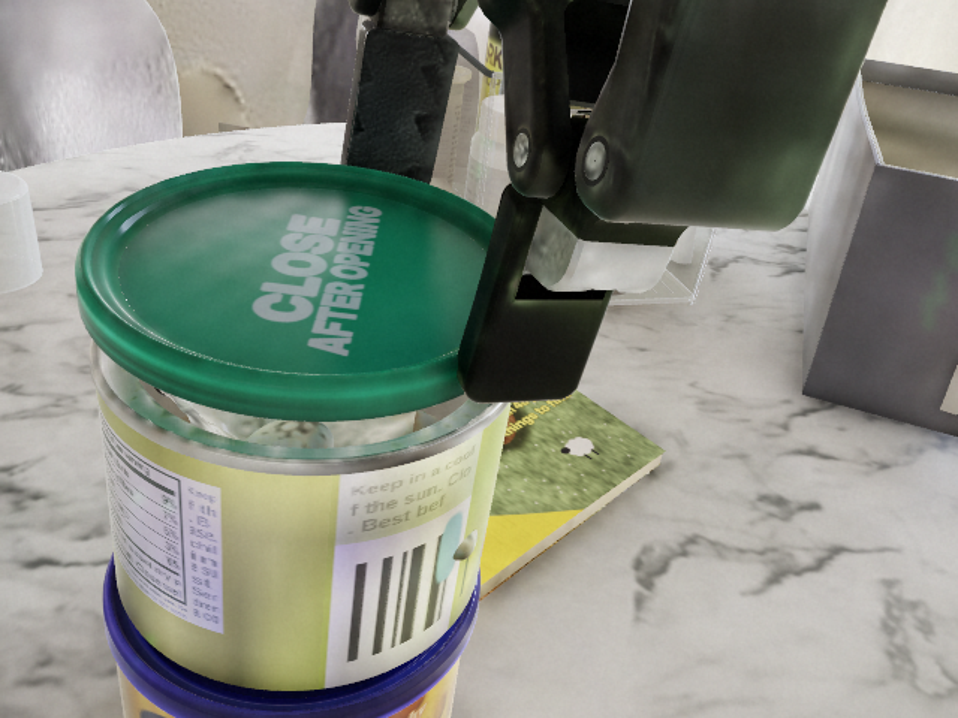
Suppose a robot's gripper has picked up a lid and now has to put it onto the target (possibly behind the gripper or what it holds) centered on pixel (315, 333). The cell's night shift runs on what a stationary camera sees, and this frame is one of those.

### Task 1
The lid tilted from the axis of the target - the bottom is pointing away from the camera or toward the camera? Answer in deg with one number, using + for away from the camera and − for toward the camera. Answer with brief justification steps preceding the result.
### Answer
Bottom at [317, 283]
10 mm back along its center line: [318, 238]
If it were straight, that would be at [318, 237]
The difference has a component of 1.4 px toward the camera
At about 2.1 px/mm, that's 1.4 / 2.1 = 0.7 mm
Its tail end leans asin(0.7 / 10) = 4° that way, so its bottom points away from the camera
Answer: +4
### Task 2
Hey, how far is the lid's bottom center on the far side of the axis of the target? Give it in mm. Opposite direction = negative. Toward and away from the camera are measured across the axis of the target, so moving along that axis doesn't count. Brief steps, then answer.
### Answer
Bottom at [317, 283], target at [315, 333]
Gap along the axis ≈ 10.5 mm
Pushed straight on, it lands at [315, 329]
Its miss has a component of 3.2 px away from the camera
Scale that way ≈ 2.42 px/mm
Offset = 3.2 / 2.42 = 1.3 mm
Answer: +1.3
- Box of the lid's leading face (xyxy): [78, 190, 533, 422]
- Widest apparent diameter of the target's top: 435 px
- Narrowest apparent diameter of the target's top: 213 px
